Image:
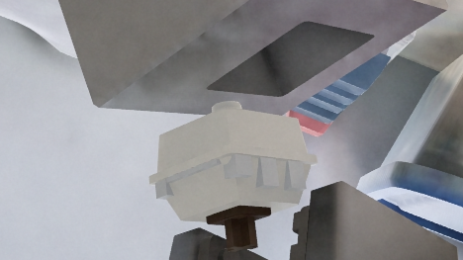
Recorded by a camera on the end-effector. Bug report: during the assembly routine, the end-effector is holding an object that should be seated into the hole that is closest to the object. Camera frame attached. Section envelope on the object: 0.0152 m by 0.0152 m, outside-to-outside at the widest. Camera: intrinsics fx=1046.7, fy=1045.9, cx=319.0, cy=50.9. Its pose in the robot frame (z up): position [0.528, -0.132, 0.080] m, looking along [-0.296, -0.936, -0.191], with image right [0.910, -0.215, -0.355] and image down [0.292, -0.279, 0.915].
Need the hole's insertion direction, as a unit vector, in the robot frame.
[-0.69, 0.00, -0.72]
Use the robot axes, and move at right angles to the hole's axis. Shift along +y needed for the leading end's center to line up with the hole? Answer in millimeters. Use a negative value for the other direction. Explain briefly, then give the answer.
Move right ≈ 9.8 mm, along [0.72, -0.16, -0.68]
Move to the far side ≈ 0.4 mm, along [-0.11, -0.99, 0.11]
y: 9.8 × -0.16 + 0.4 × -0.99 = -2.0 mm
=> -2.0
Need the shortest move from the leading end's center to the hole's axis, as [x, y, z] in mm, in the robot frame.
[7.0, -2.0, -6.6]
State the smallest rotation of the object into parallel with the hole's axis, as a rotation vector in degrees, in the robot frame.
[1, 14, -1]
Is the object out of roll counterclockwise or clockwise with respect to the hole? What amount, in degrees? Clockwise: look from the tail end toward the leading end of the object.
counterclockwise, 7°
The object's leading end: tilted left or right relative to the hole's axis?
right
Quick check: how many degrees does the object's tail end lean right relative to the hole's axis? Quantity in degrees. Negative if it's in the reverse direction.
-14
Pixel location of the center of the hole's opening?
(292, 61)
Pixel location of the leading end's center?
(226, 104)
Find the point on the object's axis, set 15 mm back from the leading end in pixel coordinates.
(239, 221)
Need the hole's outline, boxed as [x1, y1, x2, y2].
[203, 20, 377, 97]
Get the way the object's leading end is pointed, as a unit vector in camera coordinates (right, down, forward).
[-0.14, -0.93, 0.33]
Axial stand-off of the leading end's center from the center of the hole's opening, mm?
2.2 mm
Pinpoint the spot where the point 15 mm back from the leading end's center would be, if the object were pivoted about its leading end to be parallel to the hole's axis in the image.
(268, 213)
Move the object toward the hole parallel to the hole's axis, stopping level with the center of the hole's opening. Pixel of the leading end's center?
(220, 89)
